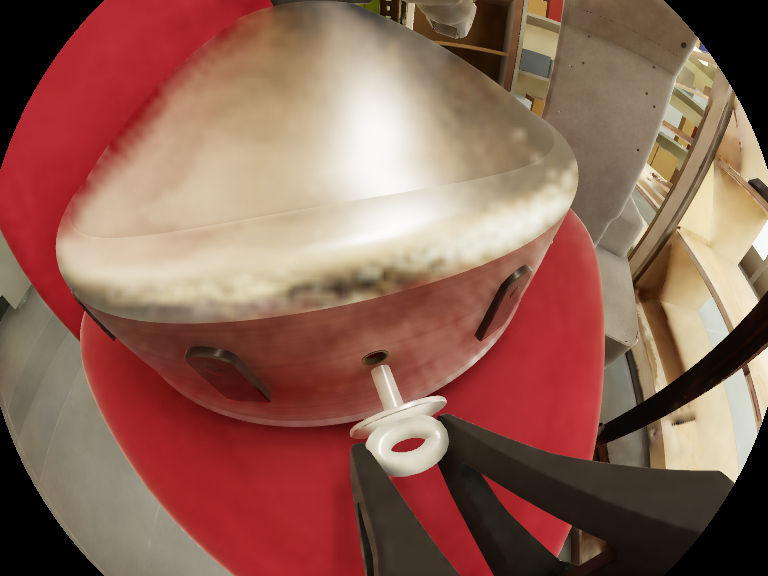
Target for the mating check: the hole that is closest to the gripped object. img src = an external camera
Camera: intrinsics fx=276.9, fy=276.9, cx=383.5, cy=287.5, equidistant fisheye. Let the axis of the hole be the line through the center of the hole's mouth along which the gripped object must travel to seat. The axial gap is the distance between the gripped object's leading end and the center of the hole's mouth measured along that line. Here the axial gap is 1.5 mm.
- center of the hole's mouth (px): [375, 358]
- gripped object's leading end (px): [379, 369]
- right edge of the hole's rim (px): [386, 355]
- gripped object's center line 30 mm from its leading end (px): [417, 467]
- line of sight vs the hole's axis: 66°
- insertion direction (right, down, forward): [-0.31, -0.73, 0.61]
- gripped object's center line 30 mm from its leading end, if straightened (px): [416, 467]
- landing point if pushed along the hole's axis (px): [378, 365]

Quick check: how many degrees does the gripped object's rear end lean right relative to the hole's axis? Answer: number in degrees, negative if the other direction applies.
1

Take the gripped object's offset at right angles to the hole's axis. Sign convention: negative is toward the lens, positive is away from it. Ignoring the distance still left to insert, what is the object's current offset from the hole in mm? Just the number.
4.9
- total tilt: 1°
